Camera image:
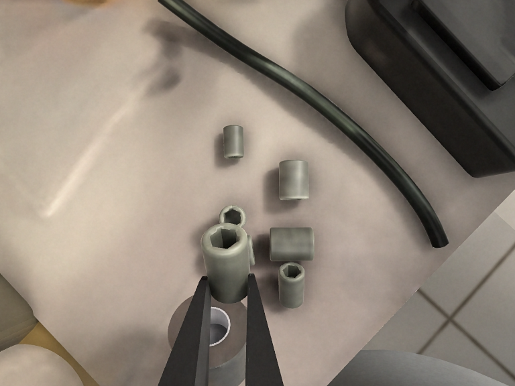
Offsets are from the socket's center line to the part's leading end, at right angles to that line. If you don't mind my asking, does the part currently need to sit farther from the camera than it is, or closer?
farther

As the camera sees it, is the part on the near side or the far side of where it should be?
the near side

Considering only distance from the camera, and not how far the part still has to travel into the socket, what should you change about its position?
Move it farther from the camera

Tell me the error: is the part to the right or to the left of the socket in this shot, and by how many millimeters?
To the right, 7.4 millimeters

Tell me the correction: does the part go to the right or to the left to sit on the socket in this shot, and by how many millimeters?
To the left, 7.4 millimeters

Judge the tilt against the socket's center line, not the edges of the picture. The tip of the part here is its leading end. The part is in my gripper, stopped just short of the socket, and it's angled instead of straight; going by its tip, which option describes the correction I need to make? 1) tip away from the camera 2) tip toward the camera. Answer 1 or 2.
1

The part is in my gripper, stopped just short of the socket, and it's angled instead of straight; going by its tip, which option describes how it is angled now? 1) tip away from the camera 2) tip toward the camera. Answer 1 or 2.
2
